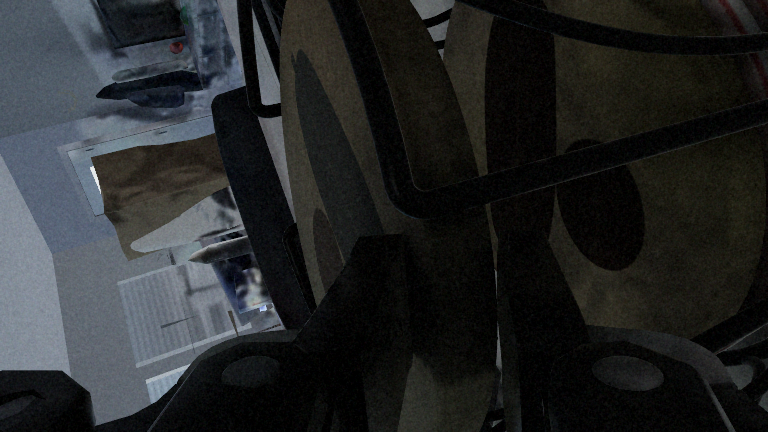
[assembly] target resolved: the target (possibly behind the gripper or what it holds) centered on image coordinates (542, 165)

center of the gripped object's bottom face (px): (380, 213)
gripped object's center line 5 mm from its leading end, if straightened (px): (358, 220)
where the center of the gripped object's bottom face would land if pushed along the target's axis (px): (541, 162)

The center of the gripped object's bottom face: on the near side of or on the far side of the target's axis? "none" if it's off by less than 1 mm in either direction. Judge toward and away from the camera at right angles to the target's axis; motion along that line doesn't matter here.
none

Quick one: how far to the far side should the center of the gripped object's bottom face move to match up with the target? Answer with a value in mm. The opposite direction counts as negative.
0.1

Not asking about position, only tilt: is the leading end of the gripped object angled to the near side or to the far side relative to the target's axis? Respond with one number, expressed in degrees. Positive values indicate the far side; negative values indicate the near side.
1

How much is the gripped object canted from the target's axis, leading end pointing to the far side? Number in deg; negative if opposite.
1
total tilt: 6 deg
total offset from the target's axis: 0.9 mm
